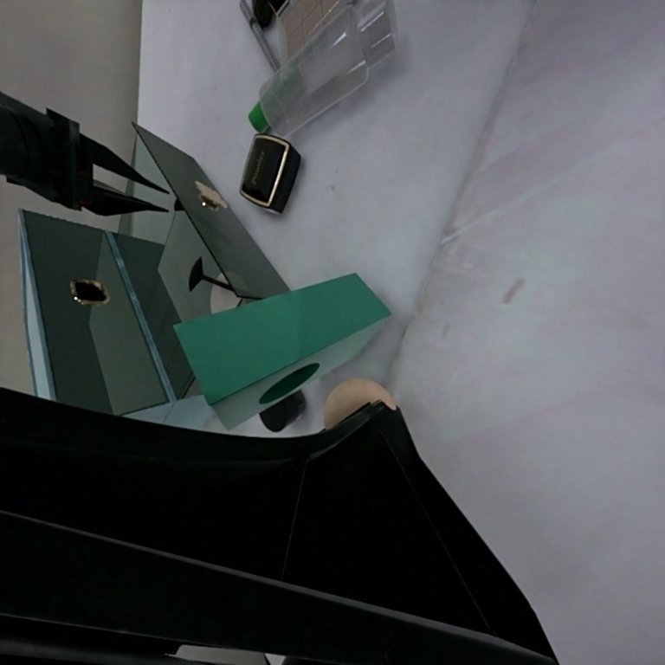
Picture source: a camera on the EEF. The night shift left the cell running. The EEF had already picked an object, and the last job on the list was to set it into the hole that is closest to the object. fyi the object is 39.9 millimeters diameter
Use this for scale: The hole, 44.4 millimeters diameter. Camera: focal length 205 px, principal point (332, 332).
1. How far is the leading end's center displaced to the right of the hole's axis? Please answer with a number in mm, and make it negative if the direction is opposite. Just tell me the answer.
24
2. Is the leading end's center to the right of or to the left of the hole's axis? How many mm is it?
right, 24 mm
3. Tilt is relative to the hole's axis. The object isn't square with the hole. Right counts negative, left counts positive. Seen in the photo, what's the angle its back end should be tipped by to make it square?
-2°
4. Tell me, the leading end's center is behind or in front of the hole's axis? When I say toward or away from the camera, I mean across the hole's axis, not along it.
in front
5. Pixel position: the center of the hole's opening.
(291, 383)
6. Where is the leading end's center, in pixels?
(339, 384)
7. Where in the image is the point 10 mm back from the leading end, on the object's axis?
(349, 399)
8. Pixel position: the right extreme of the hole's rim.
(319, 364)
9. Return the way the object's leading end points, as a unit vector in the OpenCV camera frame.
[-0.54, -0.78, 0.30]
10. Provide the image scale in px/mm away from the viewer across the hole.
0.4
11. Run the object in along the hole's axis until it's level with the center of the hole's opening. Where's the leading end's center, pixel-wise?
(320, 356)
